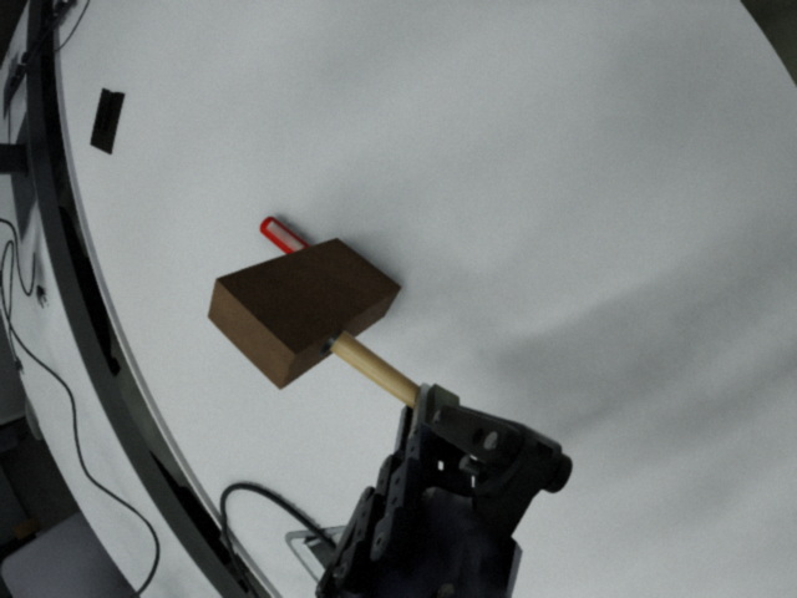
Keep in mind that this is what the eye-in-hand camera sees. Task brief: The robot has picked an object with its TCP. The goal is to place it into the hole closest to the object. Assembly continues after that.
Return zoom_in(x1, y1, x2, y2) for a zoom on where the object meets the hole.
zoom_in(290, 290, 420, 420)
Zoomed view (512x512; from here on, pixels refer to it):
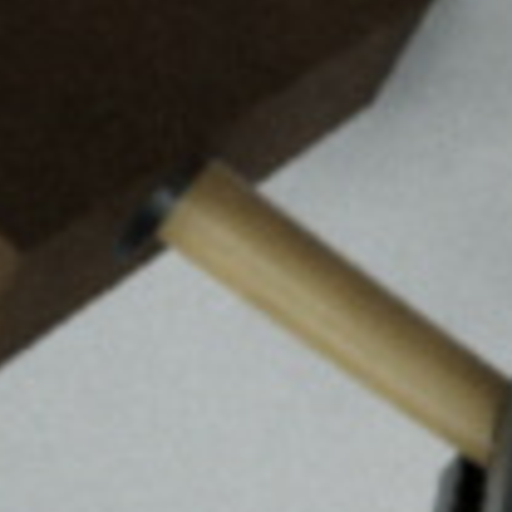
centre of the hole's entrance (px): (151, 217)
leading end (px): (188, 199)
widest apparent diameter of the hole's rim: 102 px
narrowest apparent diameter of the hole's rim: 27 px
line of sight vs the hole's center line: 75 degrees
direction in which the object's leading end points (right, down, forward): [-0.81, -0.58, 0.08]
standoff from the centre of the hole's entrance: 2 mm
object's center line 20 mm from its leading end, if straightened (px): (303, 296)
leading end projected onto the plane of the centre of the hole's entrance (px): (174, 188)

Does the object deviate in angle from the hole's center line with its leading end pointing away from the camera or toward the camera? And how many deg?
toward, 6 degrees

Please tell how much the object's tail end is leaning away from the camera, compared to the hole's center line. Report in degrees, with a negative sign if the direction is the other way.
6

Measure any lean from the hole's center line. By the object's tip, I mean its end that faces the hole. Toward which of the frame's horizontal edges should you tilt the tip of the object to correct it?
Toward the top edge

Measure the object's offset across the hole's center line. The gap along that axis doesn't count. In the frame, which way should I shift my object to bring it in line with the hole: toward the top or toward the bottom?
bottom

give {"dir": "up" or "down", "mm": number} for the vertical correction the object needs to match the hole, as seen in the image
{"dir": "down", "mm": 5}
